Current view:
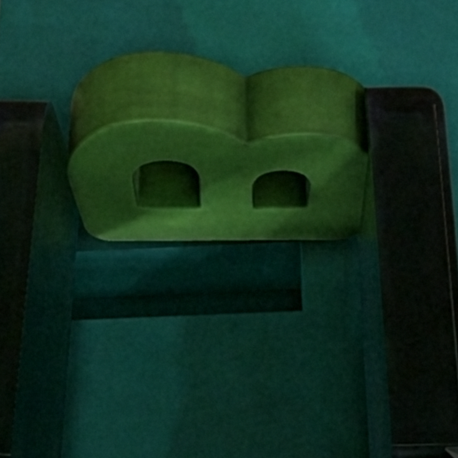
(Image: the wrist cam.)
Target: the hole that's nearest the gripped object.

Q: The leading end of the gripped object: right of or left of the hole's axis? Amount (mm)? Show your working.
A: Leading end at (224, 209), hole at (170, 281)
Gap along the axis ≈ 10.4 mm
Pushed straight in, it lands at (229, 247)
Its miss has a component of 64.6 px right
Scale that way ≈ 8.23 px/mm
Offset = 64.6 / 8.23 = 7.8 mm
So: right, 7.8 mm
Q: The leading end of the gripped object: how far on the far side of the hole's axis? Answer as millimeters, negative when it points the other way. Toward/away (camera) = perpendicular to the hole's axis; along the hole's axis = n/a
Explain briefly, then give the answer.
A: Leading end at (224, 209), hole at (170, 281)
Gap along the axis ≈ 10.4 mm
Pushed straight in, it lands at (229, 247)
Its miss has a component of 21.7 px away from the camera
Scale that way ≈ 7.53 px/mm
Offset = 21.7 / 7.53 = 2.9 mm
So: 2.9
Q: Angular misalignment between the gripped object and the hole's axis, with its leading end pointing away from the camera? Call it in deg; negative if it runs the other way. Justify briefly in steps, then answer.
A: If it were straight, the gripped object would be seen about 27° from end-on
It's seen about 28° from end-on
Its rear end leans 28 - 27 = 1° away from the camera, so its leading end points toward the camera
So: -1
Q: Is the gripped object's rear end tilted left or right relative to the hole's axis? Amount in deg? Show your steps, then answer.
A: Leading end at (224, 209)
20 mm back along its center line: (223, 112)
If it were straight, that would be at (211, 118)
The difference has a component of 12.8 px right
At about 10.21 px/mm, that's 12.8 / 10.21 = 1.3 mm
Its rear end leans asin(1.3 / 20) = 4° that way, so its leading end points left
So: right, 4°
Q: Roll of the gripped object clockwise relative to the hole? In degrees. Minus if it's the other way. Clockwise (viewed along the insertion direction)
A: 1
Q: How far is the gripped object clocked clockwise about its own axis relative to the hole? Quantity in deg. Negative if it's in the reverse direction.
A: 1
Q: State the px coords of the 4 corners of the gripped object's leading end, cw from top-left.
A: (95, 179), (353, 177), (357, 240), (91, 241)
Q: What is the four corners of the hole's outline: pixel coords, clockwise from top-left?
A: (41, 253), (301, 241), (305, 310), (37, 321)
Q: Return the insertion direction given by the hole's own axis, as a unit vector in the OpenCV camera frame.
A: [0.08, 0.46, 0.88]
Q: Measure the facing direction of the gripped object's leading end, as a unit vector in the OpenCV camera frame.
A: [0.02, 0.49, 0.87]
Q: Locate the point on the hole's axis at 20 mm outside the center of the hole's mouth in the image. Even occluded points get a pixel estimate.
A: (150, 207)
